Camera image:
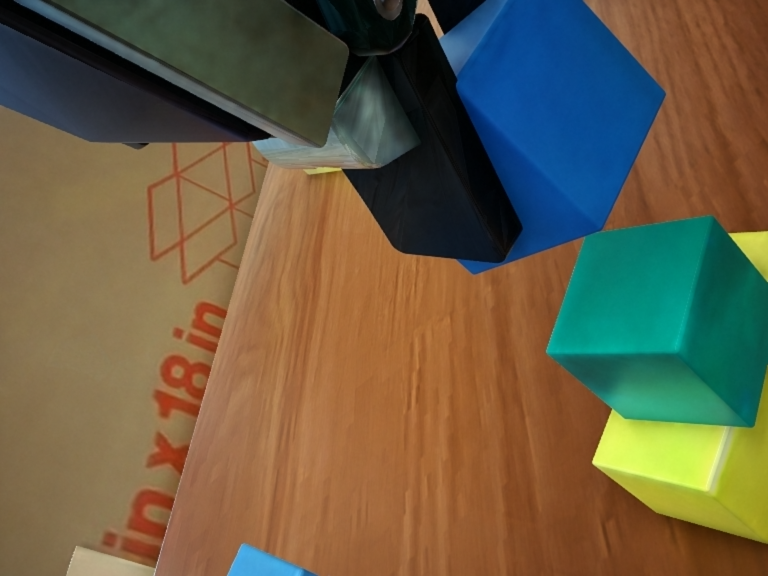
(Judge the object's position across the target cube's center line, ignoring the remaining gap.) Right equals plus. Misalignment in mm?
4.2 mm
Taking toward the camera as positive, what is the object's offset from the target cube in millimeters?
8.2 mm
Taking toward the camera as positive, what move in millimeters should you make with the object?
-8.2 mm
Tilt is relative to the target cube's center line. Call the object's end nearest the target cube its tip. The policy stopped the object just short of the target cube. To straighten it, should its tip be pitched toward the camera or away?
Its tip should be pitched away from the camera.
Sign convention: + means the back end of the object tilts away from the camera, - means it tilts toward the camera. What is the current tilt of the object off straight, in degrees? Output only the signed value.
+14
